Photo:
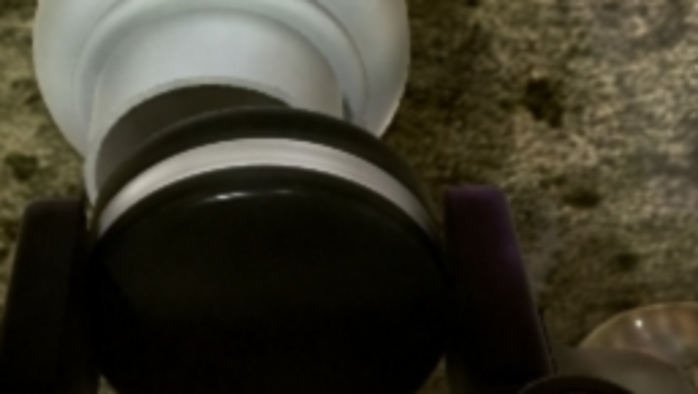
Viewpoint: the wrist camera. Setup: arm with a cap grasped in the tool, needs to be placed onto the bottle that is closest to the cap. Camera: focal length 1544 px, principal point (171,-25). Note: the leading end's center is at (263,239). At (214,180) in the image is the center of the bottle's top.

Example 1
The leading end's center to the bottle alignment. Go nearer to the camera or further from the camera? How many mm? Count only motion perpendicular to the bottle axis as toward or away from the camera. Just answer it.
0.3 mm further

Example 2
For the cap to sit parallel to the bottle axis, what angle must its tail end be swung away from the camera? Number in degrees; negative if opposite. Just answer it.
0

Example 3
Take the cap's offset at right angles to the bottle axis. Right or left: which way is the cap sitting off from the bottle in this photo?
right

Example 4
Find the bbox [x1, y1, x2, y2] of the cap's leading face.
[90, 102, 438, 359]

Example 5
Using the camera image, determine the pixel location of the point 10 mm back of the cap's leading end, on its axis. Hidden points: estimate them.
(264,303)

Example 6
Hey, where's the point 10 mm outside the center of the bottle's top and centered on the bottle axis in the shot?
(212,238)

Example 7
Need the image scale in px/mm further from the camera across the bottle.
6.3

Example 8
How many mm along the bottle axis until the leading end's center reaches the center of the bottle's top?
10.3 mm

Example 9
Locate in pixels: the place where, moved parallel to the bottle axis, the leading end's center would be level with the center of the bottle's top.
(263,179)

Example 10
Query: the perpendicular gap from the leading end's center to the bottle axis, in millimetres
5.9
